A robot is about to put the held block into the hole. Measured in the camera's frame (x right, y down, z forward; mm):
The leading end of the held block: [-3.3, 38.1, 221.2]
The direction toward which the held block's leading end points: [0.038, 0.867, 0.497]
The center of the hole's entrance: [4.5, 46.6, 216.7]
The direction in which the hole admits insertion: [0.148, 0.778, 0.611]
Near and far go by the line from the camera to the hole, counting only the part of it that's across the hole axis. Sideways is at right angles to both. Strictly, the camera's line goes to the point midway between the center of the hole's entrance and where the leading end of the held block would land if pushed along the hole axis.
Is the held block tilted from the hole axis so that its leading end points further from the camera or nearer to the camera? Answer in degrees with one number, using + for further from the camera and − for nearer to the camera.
-7

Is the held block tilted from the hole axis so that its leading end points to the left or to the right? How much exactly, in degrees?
left, 8°

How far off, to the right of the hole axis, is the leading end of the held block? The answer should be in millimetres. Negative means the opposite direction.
-5.6

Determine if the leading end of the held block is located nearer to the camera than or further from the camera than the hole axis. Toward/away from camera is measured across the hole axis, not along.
further
